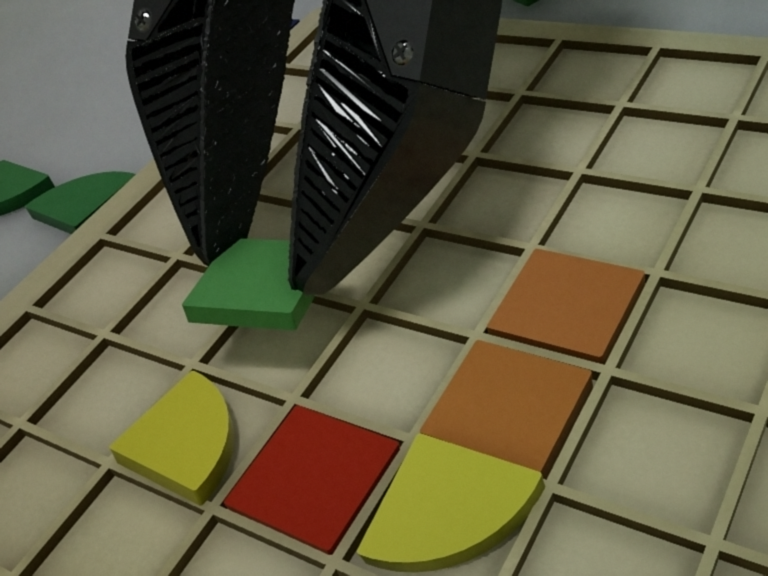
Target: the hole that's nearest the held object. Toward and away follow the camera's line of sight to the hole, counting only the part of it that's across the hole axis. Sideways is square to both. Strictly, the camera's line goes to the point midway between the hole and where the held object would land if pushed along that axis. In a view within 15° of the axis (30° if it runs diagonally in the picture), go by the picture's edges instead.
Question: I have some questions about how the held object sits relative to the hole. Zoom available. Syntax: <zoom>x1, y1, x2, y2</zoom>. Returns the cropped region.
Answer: <zoom>160, 220, 430, 490</zoom>
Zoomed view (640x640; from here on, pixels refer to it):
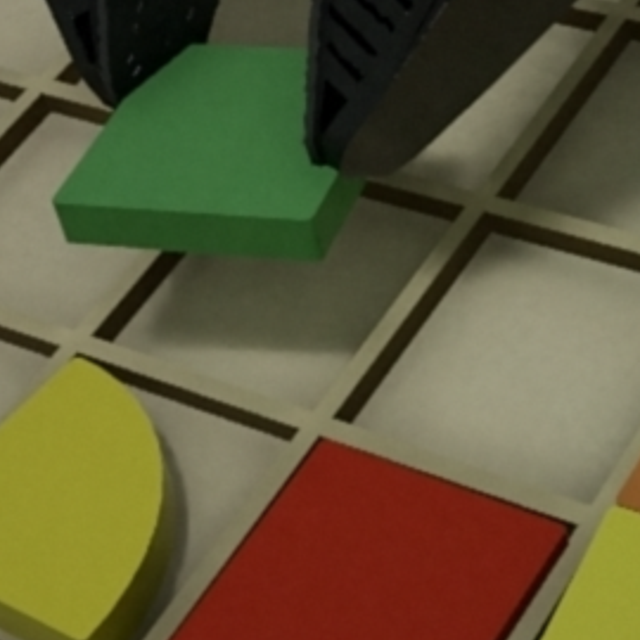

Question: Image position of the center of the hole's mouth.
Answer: (278, 271)

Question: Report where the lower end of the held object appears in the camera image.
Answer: (244, 166)

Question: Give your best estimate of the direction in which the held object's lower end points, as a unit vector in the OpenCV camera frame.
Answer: [0.15, 0.80, 0.58]

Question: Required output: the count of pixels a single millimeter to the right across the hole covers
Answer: 10.1

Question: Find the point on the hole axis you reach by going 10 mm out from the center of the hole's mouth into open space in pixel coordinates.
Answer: (247, 201)

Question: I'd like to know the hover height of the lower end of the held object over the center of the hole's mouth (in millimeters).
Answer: 12.8 mm

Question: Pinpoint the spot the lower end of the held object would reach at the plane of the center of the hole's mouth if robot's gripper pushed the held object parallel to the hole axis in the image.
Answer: (284, 255)

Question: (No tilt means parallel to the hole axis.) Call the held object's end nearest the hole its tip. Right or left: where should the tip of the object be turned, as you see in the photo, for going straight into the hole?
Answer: right

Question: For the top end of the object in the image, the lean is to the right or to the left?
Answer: right

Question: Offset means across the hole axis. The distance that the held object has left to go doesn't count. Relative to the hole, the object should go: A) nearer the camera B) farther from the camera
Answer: A

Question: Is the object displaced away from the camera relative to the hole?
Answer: Yes

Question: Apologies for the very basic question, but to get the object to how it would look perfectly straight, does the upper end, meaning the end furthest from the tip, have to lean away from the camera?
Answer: No

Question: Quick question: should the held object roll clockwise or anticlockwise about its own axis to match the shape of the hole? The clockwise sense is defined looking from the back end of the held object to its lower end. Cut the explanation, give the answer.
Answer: clockwise

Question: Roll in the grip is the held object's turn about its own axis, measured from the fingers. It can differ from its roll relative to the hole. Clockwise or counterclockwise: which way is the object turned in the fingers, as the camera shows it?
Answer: counterclockwise

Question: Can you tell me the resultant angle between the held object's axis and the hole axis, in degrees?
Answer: 9°
